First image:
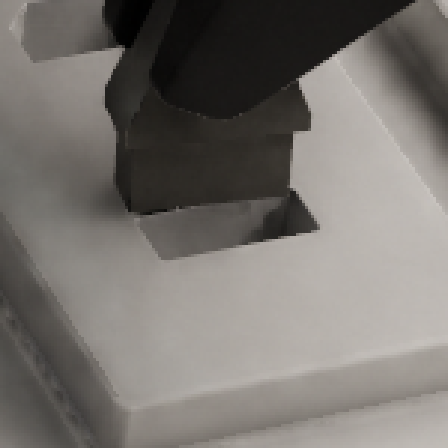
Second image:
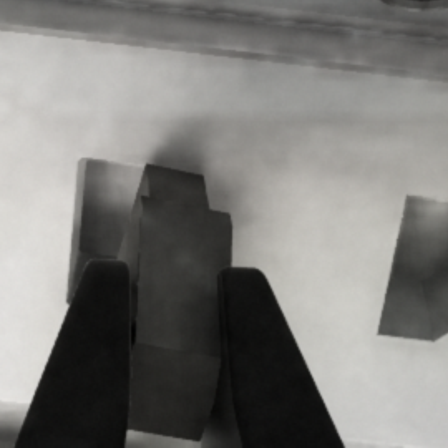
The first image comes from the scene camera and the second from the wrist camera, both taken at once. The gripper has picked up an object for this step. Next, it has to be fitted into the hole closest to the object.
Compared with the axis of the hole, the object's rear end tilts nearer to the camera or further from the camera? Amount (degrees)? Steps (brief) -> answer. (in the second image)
Leading end at [152, 240]
20 mm back along its center line: [164, 353]
If it were straight, that would be at [138, 355]
The difference has a component of 4.6 px nearer to the camera
At about 8.42 px/mm, that's 4.6 / 8.42 = 0.5 mm
Its rear end leans asin(0.5 / 20) = 1° that way, so its leading end points further from the camera
=> nearer, 1°
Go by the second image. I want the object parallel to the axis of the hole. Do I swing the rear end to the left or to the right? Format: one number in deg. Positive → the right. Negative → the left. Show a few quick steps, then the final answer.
Leading end at [152, 240]
20 mm back along its center line: [164, 353]
If it were straight, that would be at [138, 355]
The difference has a component of 24.7 px to the right
At about 10.42 px/mm, that's 24.7 / 10.42 = 2.4 mm
Its rear end leans asin(2.4 / 20) = 7° that way, so its leading end points to the left
=> -7
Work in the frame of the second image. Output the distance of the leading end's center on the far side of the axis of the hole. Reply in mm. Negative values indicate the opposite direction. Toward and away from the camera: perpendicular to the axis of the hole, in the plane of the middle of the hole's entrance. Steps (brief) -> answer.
The second image: leading end at [152, 240], hole at [106, 237]
The first image: leading end at [201, 188], hole at [228, 223]
Let g be the gap along the axis, d the offset away from the second image's camera, and s the offset to the right in the second image
s ≈ 5.2 mm
In the second image it looks -0.6 mm out along the axis: 0.55 g + 0.83 d - 0.03 s = -0.6
In the first image it looks -3.6 mm across the axis (right is positive): 0.87 d - 0.49 s = -3.6
Solving: g = 1.0 mm, d = -1.2 mm
=> -1.2
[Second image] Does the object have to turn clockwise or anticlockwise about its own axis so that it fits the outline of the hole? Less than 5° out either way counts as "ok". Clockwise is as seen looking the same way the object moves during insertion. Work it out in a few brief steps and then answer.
Across its leading end, its midline runs from [124, 234] to [181, 246]
Matched to the hole, that would run from [123, 239] to [181, 242]
So it's rolled about 10° clockwise
=> anticlockwise
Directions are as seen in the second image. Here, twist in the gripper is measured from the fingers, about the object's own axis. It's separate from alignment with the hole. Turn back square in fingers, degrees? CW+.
-9°
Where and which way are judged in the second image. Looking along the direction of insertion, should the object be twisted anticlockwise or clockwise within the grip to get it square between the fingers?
anticlockwise
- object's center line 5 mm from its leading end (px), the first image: [204, 151]
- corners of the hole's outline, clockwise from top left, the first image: [134, 217], [292, 186], [321, 229], [162, 260]
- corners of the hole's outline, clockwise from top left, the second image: [78, 157], [148, 165], [131, 313], [66, 305]
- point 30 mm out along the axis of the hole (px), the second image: [72, 421]
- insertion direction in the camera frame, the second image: [0.05, -0.42, 0.91]
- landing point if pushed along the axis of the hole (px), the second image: [153, 235]
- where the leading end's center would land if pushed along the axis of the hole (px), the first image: [200, 195]
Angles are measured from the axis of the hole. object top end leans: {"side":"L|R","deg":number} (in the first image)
{"side":"L","deg":5}
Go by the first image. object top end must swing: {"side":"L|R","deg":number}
{"side":"R","deg":5}
